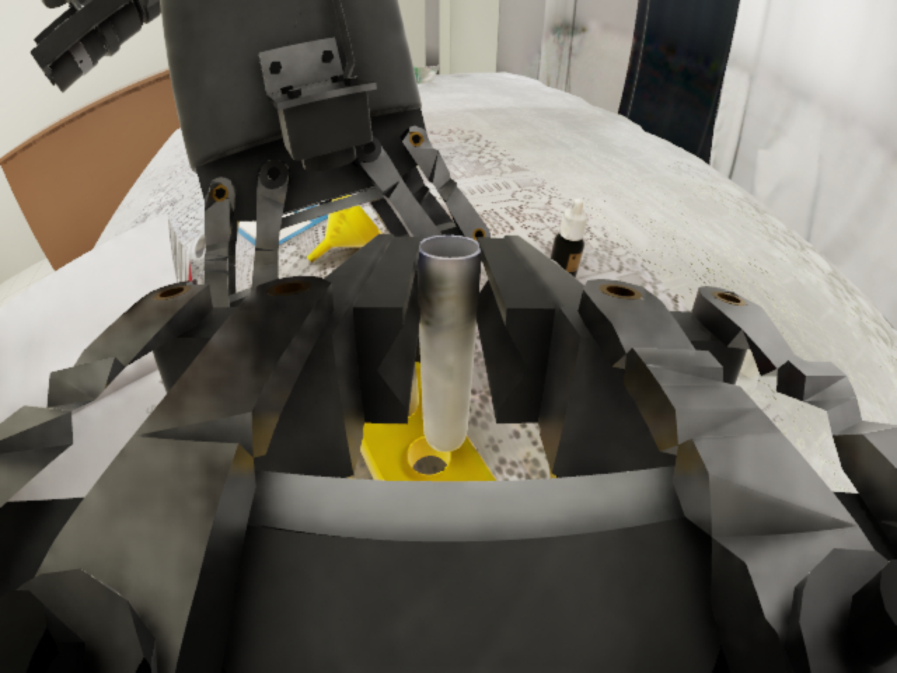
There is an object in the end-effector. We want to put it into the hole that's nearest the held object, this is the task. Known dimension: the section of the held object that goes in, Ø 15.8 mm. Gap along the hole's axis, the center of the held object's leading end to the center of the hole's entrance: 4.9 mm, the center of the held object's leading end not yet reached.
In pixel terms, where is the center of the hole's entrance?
(429, 455)

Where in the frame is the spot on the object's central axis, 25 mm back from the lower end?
(446, 392)

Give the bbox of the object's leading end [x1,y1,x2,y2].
[427, 427, 462, 454]

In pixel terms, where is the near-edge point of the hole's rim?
(429, 474)

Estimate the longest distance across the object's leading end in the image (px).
35

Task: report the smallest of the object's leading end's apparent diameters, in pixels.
27

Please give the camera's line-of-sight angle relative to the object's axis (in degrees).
39.7

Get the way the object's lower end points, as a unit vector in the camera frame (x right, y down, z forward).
[-0.02, 0.82, 0.58]

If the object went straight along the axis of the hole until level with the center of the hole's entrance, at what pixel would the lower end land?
(445, 446)

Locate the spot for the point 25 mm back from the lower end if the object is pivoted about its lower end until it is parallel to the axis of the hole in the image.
(445, 405)

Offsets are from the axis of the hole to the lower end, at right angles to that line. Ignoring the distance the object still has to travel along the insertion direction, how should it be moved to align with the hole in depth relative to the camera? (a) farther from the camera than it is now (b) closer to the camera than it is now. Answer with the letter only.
b

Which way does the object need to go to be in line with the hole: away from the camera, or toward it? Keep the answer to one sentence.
It needs to go toward the camera.

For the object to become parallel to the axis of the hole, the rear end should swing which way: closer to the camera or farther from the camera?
closer
